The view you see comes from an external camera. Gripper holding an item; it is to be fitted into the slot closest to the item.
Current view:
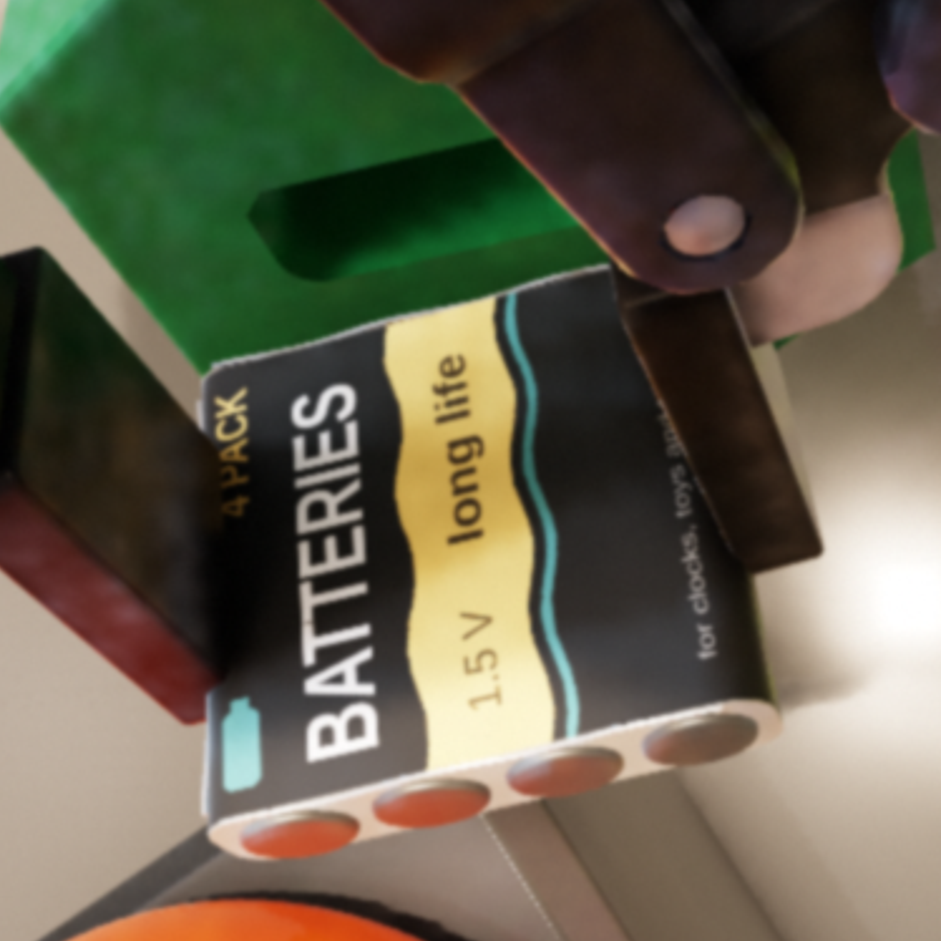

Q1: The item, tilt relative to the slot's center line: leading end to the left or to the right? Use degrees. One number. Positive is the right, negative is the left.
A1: -4

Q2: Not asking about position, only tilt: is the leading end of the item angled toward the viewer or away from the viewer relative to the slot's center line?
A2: toward

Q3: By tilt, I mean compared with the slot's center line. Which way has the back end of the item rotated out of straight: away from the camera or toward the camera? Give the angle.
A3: Away from the camera, 5°

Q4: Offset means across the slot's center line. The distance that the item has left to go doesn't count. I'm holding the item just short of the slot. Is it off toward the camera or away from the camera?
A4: It's off away from the camera.

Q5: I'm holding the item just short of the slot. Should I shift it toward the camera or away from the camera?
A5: I should shift it toward the camera.
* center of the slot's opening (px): (504, 190)
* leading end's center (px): (450, 334)
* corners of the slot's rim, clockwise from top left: (233, 198), (735, 81), (764, 182), (295, 288)
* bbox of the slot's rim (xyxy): [233, 81, 764, 288]
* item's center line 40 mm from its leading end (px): (494, 756)
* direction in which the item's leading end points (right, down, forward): [-0.17, -0.85, 0.49]
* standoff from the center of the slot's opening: 14.0 mm
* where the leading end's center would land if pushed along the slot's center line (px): (448, 219)
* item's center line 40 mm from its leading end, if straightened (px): (455, 743)
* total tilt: 6°
